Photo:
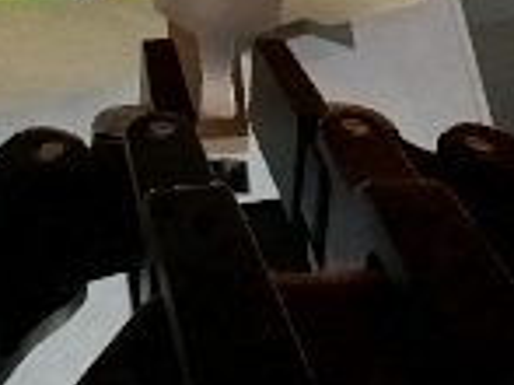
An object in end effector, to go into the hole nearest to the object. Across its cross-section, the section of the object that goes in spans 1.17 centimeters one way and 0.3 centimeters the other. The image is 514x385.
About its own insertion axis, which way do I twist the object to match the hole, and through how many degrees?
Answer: Counterclockwise, through 12 degrees.
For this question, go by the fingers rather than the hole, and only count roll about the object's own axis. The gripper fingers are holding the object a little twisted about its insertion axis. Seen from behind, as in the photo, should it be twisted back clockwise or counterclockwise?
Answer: Counterclockwise
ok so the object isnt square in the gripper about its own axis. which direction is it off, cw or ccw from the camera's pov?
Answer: cw
